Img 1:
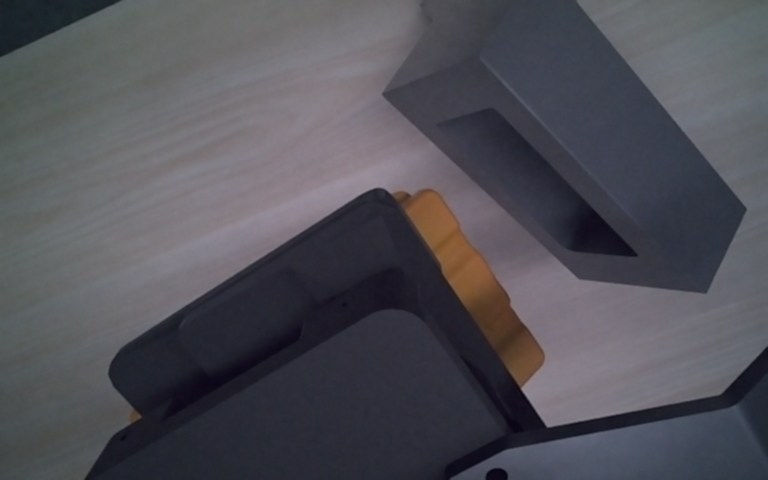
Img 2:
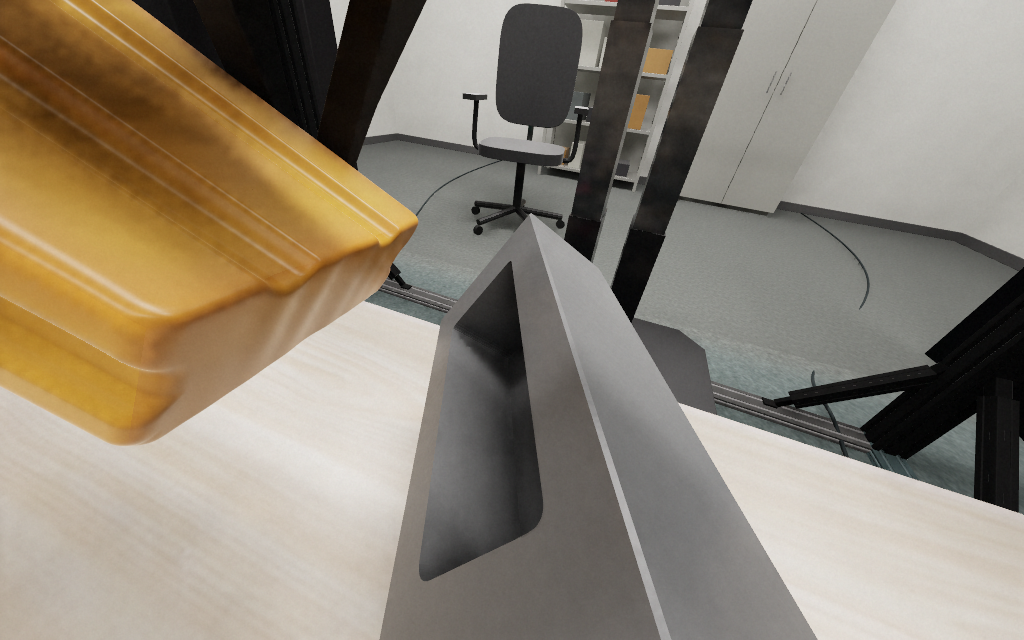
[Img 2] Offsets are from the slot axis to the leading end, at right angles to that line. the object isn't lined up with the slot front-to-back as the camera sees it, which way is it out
back, away from the camera
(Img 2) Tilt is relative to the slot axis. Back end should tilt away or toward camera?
toward
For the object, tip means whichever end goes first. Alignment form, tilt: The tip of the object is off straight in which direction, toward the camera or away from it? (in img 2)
The tip is off straight by 14° toward the camera.
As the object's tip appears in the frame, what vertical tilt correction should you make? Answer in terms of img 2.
Tip tilted up
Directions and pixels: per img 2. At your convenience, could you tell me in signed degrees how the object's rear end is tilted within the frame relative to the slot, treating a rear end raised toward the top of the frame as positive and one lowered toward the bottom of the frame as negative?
+8°
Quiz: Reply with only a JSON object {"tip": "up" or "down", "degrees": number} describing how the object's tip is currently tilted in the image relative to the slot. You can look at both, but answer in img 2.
{"tip": "down", "degrees": 8}
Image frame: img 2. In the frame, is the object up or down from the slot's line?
It's up from the line in the frame.
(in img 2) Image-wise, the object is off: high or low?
High
